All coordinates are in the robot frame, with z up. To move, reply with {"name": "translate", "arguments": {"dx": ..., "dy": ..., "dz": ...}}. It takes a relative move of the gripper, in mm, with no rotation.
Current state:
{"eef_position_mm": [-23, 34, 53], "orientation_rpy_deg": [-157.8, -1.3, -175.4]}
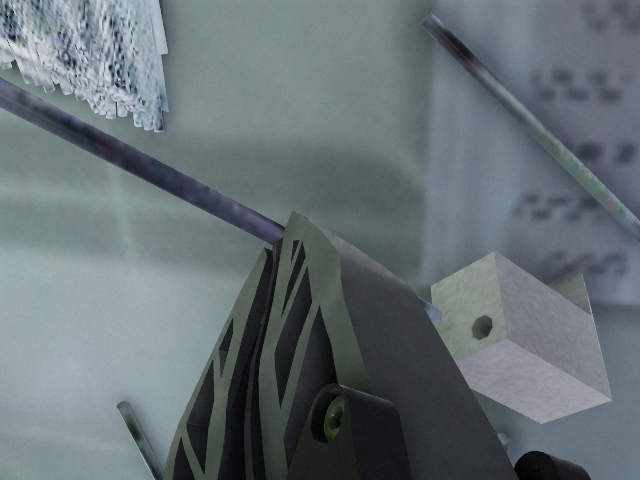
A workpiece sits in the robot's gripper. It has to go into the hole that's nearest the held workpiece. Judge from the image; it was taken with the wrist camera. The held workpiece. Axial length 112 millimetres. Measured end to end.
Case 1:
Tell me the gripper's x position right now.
-23 mm
